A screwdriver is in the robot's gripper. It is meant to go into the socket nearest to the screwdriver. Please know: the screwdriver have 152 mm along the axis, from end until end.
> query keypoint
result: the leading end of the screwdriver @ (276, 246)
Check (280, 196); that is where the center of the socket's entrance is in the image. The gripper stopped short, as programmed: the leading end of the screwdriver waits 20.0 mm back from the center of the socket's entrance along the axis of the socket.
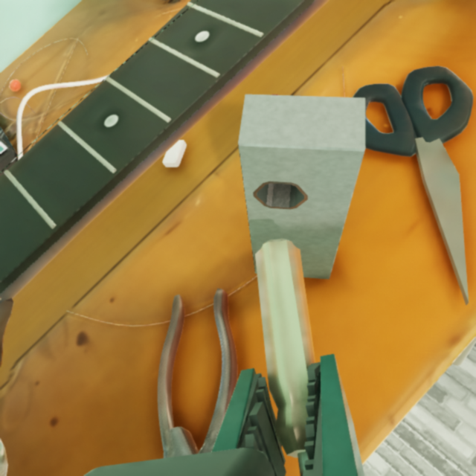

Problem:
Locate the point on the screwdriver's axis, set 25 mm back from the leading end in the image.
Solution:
(285, 308)
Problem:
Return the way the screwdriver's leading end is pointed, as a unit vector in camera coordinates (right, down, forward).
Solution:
[-0.06, -0.79, 0.61]
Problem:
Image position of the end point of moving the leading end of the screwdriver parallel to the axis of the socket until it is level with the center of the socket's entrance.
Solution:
(281, 198)
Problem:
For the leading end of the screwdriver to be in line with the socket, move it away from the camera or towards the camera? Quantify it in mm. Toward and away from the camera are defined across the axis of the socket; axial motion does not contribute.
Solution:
1.7 mm towards
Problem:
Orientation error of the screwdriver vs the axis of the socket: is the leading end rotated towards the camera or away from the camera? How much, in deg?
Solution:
12° away
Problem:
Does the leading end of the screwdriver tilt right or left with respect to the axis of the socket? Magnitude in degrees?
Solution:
10° left
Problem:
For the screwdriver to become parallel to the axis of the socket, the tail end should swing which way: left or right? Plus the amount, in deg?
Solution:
10° left
